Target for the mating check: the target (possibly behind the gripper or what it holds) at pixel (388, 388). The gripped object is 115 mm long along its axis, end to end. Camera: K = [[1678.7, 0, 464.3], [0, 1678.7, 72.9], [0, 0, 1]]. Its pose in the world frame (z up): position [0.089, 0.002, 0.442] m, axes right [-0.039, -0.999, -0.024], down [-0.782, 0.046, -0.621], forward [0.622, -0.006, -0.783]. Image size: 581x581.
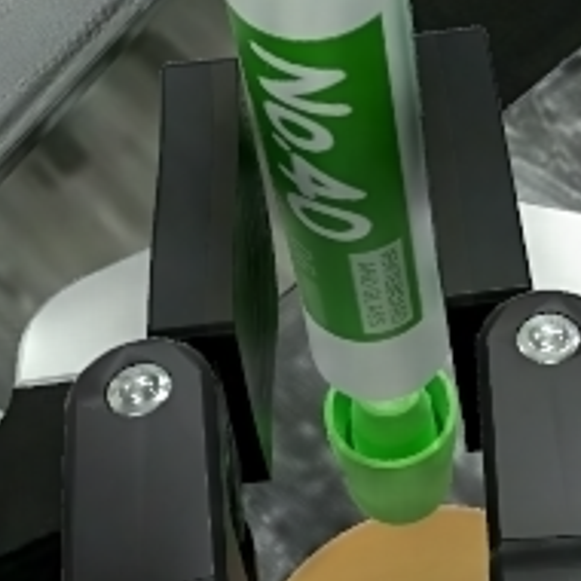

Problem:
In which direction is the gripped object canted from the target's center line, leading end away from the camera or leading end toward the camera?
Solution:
away
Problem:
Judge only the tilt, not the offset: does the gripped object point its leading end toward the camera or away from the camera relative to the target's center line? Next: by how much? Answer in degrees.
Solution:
away, 5.3°
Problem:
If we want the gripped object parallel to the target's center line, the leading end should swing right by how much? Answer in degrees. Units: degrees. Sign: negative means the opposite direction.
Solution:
-1.3
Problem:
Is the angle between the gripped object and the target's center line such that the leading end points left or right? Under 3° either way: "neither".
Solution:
neither
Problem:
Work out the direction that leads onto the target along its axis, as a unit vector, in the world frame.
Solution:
[0.00, 0.00, -1.00]
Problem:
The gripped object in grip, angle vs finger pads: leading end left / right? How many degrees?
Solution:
right, 0.1°
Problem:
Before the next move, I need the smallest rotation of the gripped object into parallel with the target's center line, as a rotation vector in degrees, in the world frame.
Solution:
[1, 5, 0]
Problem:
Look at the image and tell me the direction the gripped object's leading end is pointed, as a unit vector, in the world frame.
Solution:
[0.09, -0.01, -1.00]
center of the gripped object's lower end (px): (381, 338)
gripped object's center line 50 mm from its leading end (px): (345, 142)
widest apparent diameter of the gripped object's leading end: 141 px
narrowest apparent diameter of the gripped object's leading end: 129 px
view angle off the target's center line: 28.1°
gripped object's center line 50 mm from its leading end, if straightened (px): (351, 105)
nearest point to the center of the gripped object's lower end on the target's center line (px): (381, 333)
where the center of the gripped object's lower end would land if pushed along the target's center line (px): (387, 392)
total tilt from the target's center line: 5.4°
